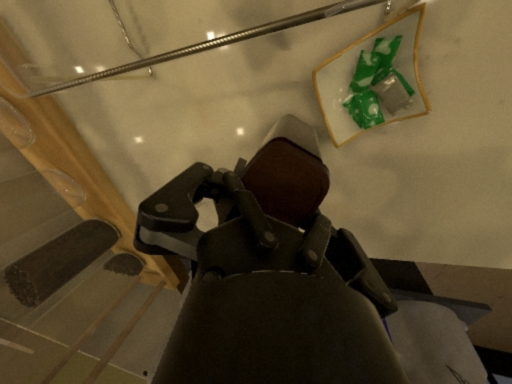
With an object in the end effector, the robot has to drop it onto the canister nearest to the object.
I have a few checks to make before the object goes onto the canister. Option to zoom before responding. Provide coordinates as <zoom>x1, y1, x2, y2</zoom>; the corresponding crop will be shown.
<zoom>170, 80, 360, 270</zoom>
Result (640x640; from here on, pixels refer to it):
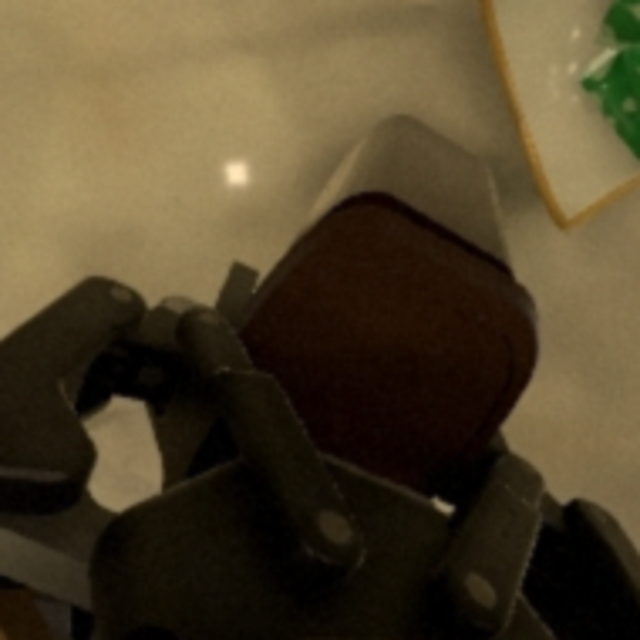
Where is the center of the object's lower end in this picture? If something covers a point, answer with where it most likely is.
(344, 396)
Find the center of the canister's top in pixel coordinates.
(353, 358)
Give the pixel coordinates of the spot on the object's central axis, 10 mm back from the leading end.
(342, 420)
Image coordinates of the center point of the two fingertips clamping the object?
(343, 342)
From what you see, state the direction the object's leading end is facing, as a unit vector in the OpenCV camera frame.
[0.12, -0.59, 0.80]
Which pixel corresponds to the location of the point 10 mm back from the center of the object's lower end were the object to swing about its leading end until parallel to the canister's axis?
(338, 419)
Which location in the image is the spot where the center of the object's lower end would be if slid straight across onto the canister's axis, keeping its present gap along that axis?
(343, 394)
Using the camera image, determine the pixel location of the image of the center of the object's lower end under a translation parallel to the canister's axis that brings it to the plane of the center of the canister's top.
(353, 359)
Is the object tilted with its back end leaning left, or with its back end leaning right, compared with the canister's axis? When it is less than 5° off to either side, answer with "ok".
Right
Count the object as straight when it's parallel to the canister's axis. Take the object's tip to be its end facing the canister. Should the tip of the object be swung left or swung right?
It should be swung right.
